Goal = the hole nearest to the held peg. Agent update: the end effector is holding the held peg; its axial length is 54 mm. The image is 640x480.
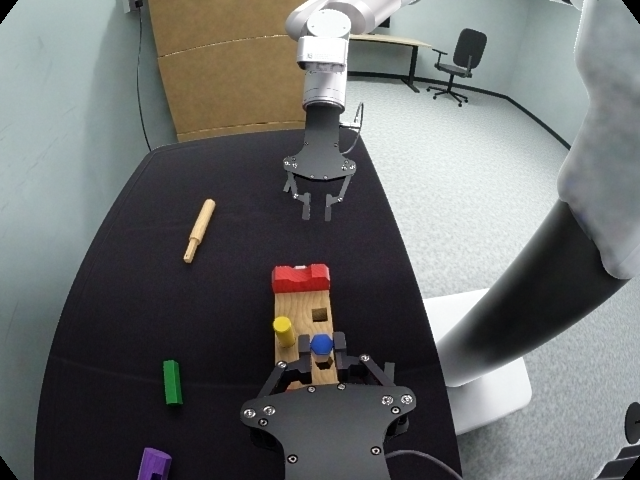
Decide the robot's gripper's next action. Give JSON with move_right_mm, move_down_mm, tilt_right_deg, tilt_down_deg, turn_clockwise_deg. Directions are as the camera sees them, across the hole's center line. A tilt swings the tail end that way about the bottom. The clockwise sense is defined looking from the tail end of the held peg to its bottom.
{"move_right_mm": 3.0, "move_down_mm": 1.9, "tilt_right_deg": 0, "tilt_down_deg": -9, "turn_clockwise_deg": 0}
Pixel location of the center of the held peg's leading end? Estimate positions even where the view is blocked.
(321, 354)
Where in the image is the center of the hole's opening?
(324, 361)
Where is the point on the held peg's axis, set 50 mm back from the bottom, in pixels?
(321, 345)
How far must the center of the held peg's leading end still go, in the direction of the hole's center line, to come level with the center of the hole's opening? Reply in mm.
Can't tell exactly from nearly end-on: about 10 to 37 mm. A side view would settle it.
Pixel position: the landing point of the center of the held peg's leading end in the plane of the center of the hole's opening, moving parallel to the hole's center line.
(320, 359)
